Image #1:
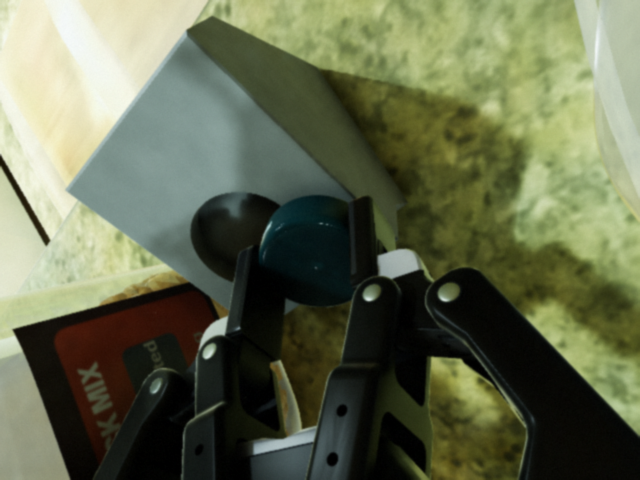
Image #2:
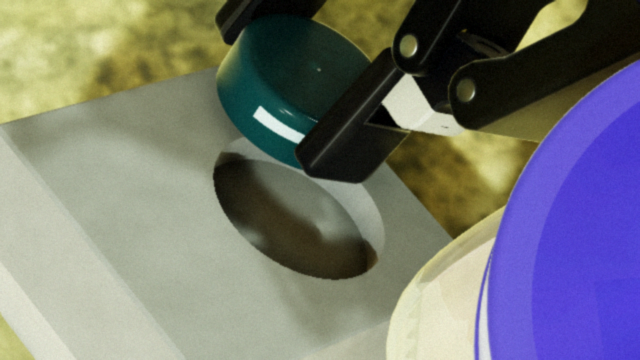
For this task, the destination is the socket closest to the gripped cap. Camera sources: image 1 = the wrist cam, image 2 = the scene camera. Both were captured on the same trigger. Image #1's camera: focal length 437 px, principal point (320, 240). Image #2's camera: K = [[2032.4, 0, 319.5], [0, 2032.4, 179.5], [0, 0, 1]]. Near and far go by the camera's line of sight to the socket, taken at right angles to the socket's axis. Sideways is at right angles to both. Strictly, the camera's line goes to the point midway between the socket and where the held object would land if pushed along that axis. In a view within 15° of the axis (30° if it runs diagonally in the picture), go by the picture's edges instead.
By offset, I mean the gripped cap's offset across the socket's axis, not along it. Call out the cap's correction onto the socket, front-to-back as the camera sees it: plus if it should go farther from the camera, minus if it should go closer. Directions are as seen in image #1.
+12.1 mm

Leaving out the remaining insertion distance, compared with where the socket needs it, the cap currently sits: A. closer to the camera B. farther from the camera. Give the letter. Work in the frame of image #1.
A

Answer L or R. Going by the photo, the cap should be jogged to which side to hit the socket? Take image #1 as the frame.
L

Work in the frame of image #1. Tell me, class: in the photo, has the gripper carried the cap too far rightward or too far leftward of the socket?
It has carried it too far rightward.
